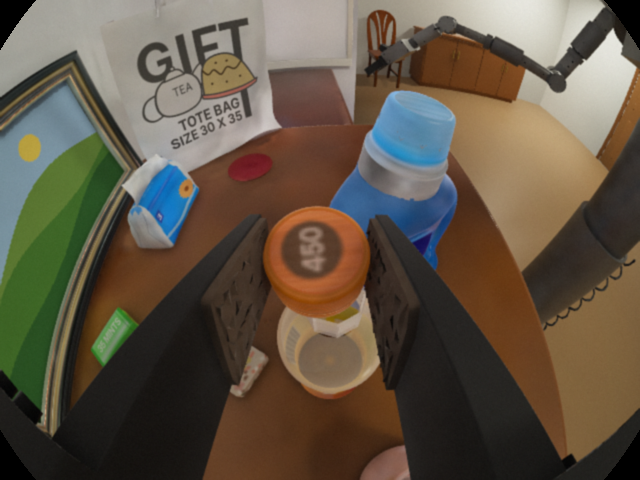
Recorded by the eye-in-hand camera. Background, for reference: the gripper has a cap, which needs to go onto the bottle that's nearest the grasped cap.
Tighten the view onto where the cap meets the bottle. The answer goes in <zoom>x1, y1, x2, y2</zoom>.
<zoom>240, 190, 420, 370</zoom>
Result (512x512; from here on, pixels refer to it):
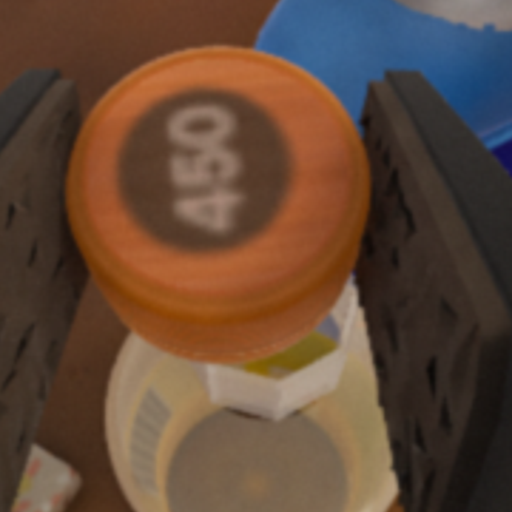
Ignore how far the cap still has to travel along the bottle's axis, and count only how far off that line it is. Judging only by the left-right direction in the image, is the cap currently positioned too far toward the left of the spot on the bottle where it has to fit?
Yes
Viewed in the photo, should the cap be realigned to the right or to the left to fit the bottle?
Right
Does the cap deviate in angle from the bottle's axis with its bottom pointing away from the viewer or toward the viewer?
away
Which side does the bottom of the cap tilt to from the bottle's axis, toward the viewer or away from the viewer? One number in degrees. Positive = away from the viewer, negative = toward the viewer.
9
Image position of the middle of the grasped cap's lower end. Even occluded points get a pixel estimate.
[223, 235]
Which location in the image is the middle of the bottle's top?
[268, 300]
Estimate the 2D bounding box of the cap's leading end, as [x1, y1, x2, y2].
[93, 122, 353, 364]
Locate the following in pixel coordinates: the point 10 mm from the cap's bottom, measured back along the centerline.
[219, 202]
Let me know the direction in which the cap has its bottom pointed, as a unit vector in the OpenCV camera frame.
[0.03, 0.48, 0.88]
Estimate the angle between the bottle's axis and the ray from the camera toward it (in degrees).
25
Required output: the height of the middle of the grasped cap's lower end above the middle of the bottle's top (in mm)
16.3
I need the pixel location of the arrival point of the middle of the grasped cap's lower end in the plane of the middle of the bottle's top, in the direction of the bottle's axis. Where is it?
[226, 293]
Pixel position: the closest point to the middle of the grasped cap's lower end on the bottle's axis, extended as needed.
[272, 244]
